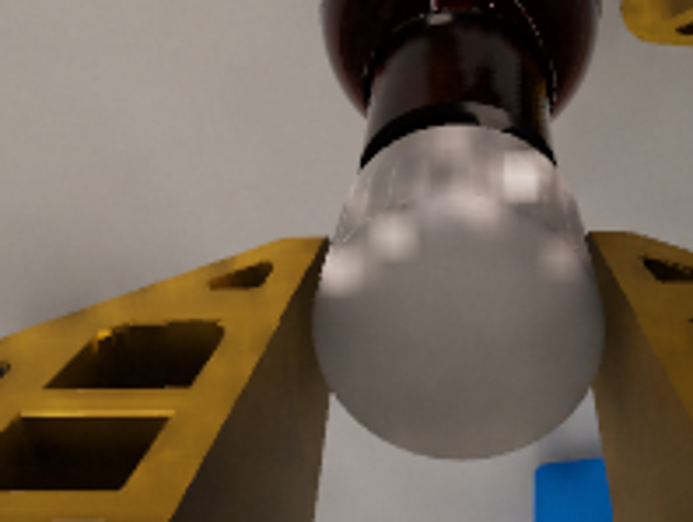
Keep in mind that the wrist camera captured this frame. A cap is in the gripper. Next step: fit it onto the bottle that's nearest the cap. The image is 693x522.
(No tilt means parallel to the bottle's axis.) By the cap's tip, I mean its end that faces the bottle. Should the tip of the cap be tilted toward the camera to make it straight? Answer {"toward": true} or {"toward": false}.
{"toward": true}

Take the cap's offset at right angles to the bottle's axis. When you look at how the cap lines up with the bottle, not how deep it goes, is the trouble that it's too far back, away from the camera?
Yes

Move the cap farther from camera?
No
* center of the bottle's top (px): (458, 181)
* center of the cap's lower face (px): (460, 239)
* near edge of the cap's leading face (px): (461, 123)
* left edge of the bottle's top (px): (357, 179)
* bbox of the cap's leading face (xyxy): [339, 123, 582, 346]
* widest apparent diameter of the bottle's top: 200 px
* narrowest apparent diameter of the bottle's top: 149 px
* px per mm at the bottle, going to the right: 7.8
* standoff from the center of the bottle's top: 7.2 mm
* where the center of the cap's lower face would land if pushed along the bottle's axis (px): (460, 196)
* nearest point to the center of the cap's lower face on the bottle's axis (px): (457, 223)
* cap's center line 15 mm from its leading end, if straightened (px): (459, 347)
